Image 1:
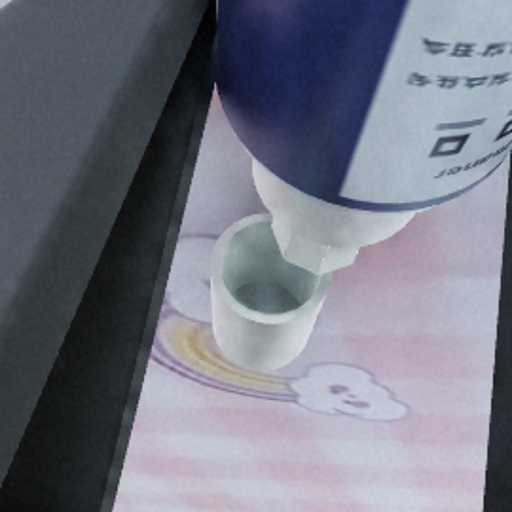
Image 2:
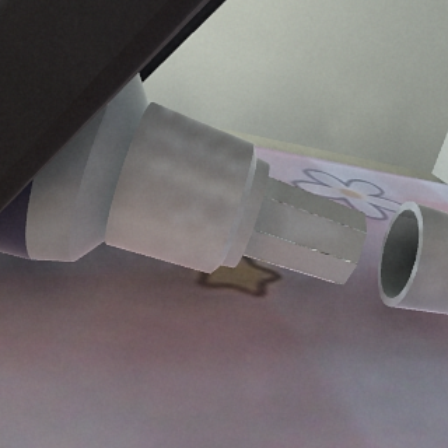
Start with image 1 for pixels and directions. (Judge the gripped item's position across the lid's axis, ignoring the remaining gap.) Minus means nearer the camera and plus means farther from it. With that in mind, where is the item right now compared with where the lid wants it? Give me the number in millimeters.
+4 mm
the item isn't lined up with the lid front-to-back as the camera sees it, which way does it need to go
forward, toward the camera
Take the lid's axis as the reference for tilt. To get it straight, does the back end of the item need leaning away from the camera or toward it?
Away from the camera
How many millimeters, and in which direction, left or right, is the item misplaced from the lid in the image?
6 mm, right
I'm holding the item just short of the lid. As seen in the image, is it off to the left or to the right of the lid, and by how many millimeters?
To the right, 6 mm
